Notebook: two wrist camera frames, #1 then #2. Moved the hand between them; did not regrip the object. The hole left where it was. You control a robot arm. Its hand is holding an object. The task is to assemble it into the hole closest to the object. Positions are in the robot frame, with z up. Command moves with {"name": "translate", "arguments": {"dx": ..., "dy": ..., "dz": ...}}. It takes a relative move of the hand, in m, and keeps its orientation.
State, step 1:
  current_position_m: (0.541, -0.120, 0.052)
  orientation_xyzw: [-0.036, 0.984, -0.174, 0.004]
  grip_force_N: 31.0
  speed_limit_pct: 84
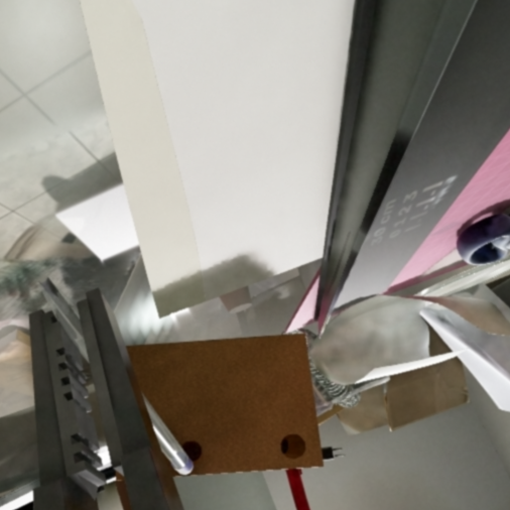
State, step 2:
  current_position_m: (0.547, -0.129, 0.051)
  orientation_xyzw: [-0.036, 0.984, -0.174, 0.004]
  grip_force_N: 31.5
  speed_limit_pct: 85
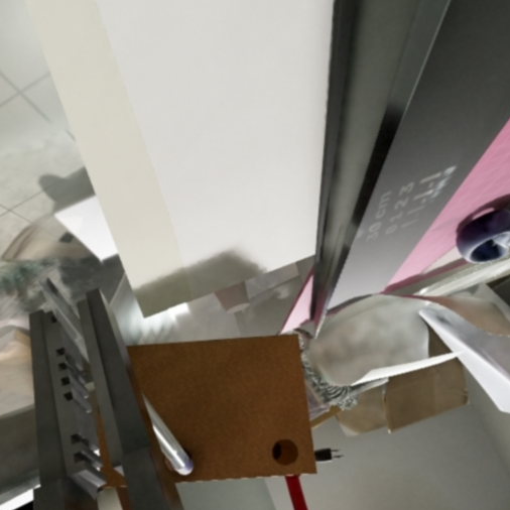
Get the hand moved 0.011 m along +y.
{"name": "translate", "arguments": {"dx": 0.000, "dy": 0.011, "dz": 0.000}}

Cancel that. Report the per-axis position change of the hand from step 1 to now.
(0.006, -0.009, -0.001)
